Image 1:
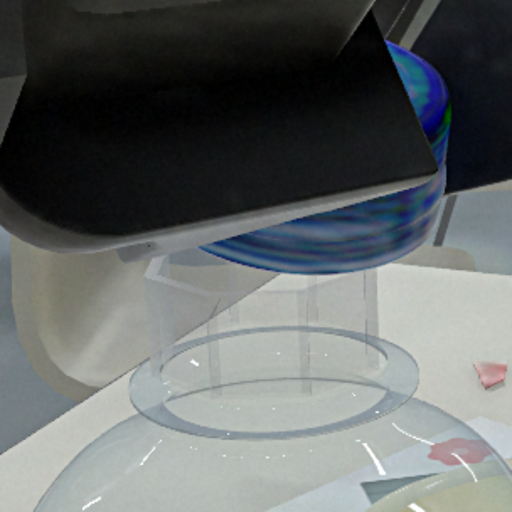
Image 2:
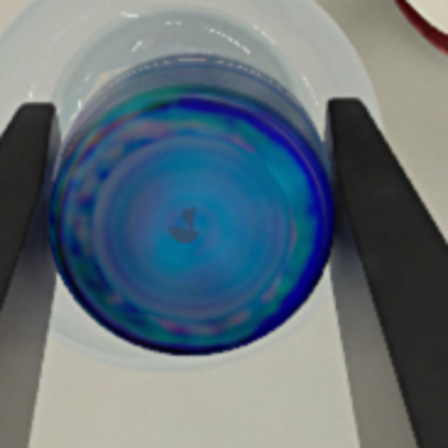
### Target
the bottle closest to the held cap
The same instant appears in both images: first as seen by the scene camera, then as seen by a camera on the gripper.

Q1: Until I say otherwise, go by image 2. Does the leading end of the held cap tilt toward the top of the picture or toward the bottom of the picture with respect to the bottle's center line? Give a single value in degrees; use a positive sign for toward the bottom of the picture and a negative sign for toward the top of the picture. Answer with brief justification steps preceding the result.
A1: Leading end at [193, 180]
10 mm back along its center line: [192, 210]
If it were straight, that would be at [193, 185]
The difference has a component of 25.1 px toward the bottom of the picture
At about 8.9 px/mm, that's 25.1 / 8.9 = 2.8 mm
Its rear end leans asin(2.8 / 10) = 16° that way, so its leading end points toward the top of the picture
Answer: -16
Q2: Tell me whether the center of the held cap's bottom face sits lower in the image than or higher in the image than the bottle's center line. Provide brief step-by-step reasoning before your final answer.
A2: Leading end at [193, 180], bottle at [165, 161]
Gap along the axis ≈ 6.8 mm
Pushed straight on, it lands at [193, 177]
Its miss has a component of 15.8 px toward the bottom of the picture
Scale that way ≈ 7.98 px/mm
Offset = 15.8 / 7.98 = 2.0 mm
Answer: lower
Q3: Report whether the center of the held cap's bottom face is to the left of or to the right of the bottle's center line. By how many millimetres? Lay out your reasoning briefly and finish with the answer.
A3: Leading end at [193, 180], bottle at [165, 161]
Gap along the axis ≈ 6.8 mm
Pushed straight on, it lands at [193, 177]
Its miss has a component of 28.0 px to the right
Scale that way ≈ 7.97 px/mm
Offset = 28.0 / 7.97 = 3.5 mm
Answer: right, 3.5 mm
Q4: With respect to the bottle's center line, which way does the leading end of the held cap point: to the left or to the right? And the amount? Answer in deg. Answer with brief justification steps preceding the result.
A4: Leading end at [193, 180]
10 mm back along its center line: [192, 210]
If it were straight, that would be at [193, 185]
The difference has a component of 0.9 px to the left
At about 8.87 px/mm, that's 0.9 / 8.87 = 0.1 mm
Its rear end leans asin(0.1 / 10) = 1° that way, so its leading end points to the right
Answer: right, 1°
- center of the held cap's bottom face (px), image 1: [295, 200]
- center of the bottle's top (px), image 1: [263, 259]
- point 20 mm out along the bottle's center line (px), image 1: [254, 85]
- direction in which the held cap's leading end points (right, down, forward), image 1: [-0.13, 0.85, 0.52]
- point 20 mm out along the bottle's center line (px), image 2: [161, 169]
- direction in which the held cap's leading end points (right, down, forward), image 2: [-0.04, -0.20, 0.98]
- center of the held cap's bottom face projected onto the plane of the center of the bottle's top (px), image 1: [298, 258]
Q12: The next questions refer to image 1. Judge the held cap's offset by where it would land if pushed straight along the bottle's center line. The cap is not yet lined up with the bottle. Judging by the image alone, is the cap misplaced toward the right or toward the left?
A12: Toward the right
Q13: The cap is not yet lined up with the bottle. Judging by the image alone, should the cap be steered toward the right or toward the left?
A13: Toward the left
